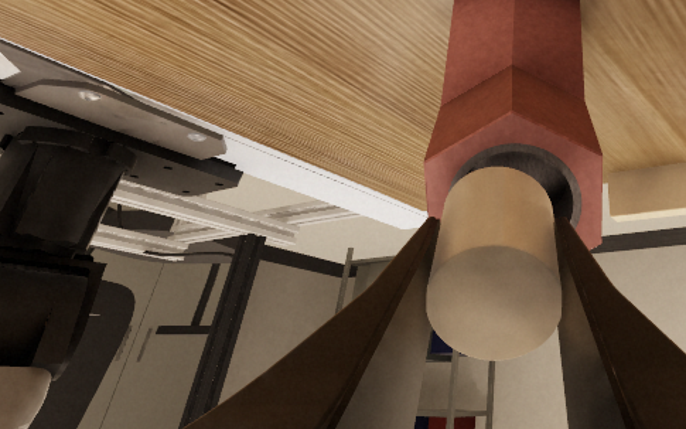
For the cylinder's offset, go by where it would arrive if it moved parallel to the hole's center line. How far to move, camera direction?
2 mm away from the camera.
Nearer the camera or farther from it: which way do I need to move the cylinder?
Farther from it.
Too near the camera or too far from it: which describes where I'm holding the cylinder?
Too near the camera.
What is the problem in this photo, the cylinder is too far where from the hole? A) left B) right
A
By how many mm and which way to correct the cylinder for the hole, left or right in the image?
5 mm right
